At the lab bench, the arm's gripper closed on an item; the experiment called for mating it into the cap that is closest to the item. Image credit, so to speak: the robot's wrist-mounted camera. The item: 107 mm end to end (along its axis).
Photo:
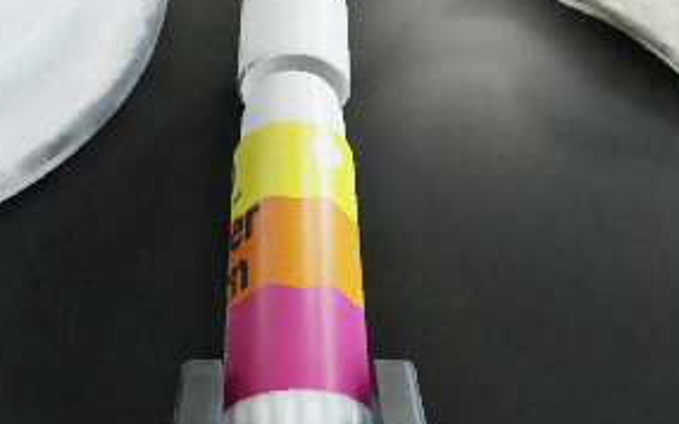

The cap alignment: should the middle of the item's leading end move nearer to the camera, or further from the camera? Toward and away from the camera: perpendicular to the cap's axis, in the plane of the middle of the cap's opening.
Further

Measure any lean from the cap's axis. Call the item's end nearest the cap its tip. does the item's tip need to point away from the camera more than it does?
no

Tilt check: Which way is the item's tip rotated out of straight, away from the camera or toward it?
The tip is rotated 9° away from the camera.

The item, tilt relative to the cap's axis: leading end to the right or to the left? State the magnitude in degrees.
Left, 1°
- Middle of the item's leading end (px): [292, 105]
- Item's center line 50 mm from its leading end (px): [294, 260]
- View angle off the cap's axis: 50°
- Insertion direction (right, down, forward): [-0.01, -0.91, 0.42]
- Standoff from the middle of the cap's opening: 7 mm
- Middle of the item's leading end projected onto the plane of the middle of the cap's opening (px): [292, 84]
